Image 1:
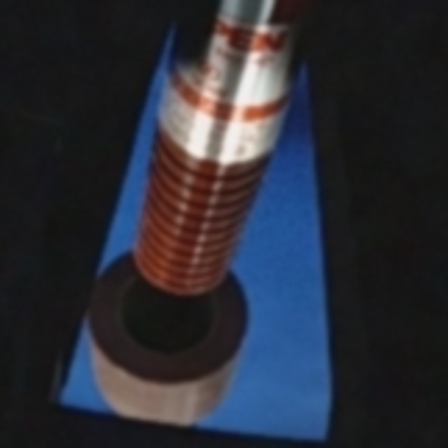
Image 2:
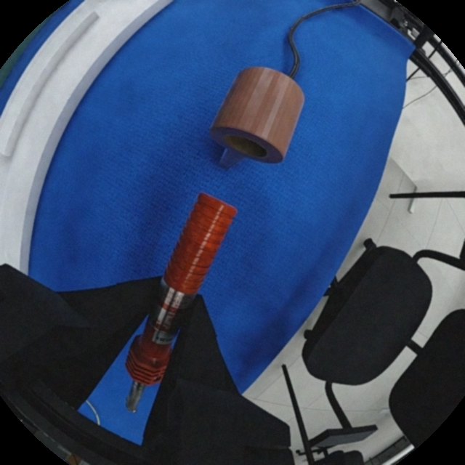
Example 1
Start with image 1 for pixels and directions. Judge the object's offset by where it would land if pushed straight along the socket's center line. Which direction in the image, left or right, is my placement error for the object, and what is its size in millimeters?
Right, 1.9 mm
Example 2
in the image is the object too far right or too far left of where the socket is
too far right
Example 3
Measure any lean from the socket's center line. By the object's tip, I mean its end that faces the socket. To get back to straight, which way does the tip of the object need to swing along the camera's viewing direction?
Away from the camera
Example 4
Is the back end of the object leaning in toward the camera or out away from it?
away
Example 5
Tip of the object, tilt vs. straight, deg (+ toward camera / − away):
2°
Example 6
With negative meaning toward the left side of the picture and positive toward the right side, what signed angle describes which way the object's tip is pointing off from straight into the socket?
-5°
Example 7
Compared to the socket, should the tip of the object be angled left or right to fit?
Right.
